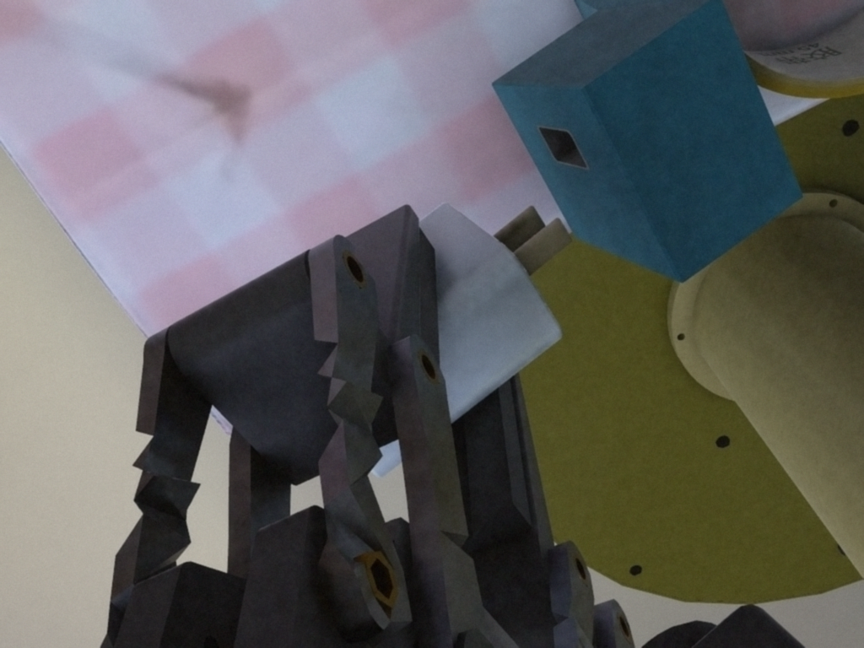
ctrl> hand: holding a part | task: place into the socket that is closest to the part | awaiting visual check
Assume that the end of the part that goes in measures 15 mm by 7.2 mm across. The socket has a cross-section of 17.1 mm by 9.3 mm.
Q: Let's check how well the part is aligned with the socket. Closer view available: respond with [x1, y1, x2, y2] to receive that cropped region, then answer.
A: [400, 70, 710, 380]
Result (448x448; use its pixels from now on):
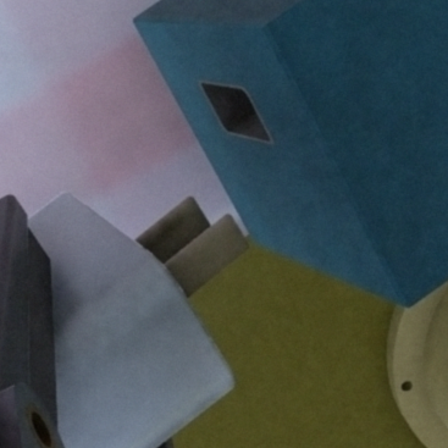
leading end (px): (221, 219)
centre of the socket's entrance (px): (234, 111)
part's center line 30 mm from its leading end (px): (68, 334)
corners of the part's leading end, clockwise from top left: (192, 191), (232, 212), (252, 248), (212, 225)
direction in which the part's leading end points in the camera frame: [0.80, -0.60, 0.04]
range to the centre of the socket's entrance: 20.1 cm
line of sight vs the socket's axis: 72°
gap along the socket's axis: 11.5 mm
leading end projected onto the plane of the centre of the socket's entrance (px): (280, 178)
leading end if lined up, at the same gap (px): (175, 152)
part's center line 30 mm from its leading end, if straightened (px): (64, 329)

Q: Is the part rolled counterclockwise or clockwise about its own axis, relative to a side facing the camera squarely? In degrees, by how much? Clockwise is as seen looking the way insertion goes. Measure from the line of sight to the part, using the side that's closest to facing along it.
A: clockwise, 27°

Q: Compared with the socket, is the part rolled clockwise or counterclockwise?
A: clockwise

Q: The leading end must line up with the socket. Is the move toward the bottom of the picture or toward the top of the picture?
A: up

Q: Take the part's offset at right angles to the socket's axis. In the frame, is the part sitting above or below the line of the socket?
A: Below

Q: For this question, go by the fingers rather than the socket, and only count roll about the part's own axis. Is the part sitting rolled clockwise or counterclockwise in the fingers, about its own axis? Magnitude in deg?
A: counterclockwise, 3°

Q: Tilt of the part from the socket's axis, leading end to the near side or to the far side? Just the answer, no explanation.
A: near side

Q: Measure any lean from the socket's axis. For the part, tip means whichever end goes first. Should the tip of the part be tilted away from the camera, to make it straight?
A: Yes
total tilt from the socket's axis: 3°
